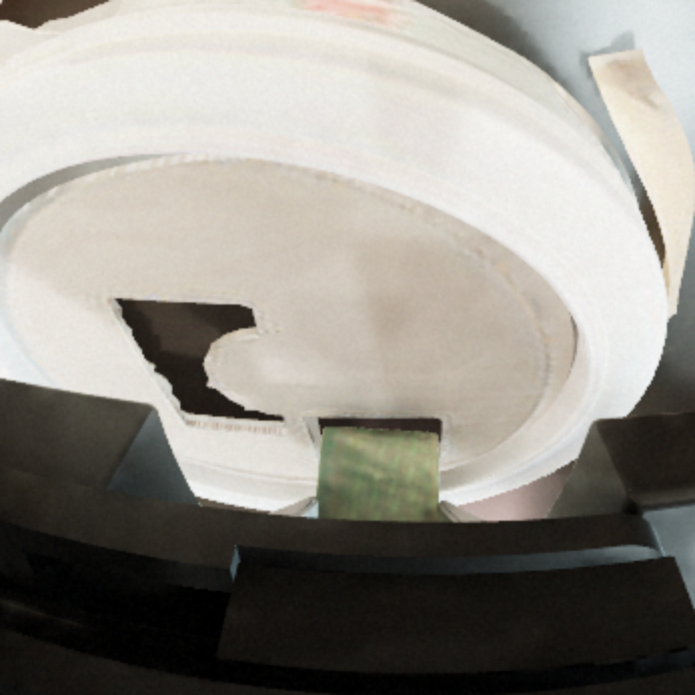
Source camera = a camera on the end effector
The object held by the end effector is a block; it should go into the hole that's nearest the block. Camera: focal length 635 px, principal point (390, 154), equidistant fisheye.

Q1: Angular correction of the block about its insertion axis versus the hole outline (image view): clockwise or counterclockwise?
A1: counterclockwise
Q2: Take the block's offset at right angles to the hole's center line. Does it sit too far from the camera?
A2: No.
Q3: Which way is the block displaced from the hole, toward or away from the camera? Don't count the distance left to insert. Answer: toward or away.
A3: toward
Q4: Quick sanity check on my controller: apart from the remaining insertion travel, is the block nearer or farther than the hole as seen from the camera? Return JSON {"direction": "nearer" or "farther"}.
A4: {"direction": "nearer"}
